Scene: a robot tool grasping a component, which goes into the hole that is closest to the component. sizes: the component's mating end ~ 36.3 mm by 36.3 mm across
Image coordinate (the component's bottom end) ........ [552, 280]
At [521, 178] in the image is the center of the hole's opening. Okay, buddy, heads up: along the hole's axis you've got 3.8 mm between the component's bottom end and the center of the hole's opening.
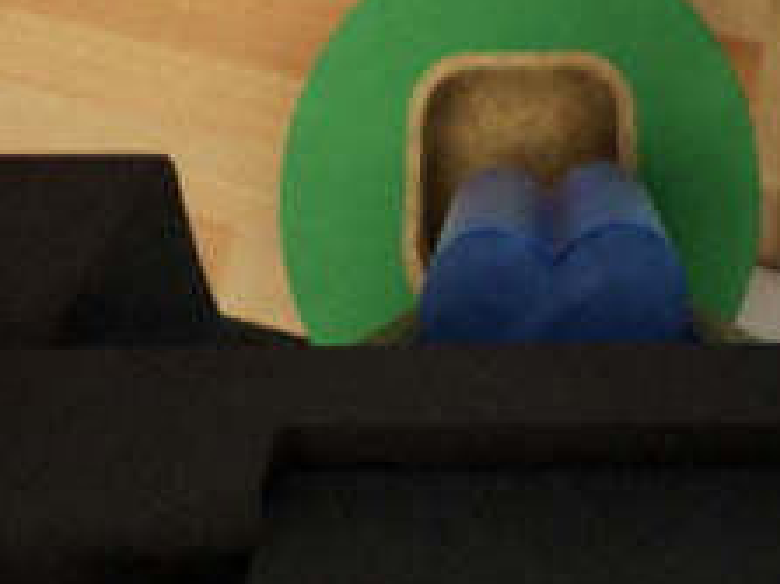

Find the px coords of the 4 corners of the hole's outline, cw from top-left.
[422, 68], [619, 64], [627, 296], [415, 301]
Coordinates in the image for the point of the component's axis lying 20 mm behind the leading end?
[553, 327]
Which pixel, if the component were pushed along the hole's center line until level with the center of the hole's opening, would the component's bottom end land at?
[551, 273]
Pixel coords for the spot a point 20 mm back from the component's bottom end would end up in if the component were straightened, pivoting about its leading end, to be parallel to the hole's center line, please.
[554, 328]
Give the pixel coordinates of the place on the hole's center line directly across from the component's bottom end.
[521, 183]
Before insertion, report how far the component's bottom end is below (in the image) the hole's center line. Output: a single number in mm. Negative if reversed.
+14.9
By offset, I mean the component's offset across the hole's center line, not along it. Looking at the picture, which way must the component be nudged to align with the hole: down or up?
Up
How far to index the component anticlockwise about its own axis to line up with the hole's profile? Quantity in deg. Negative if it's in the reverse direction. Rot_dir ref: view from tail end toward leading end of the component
-1
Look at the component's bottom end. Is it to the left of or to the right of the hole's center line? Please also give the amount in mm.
Right, 5.5 mm
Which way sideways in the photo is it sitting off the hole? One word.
right
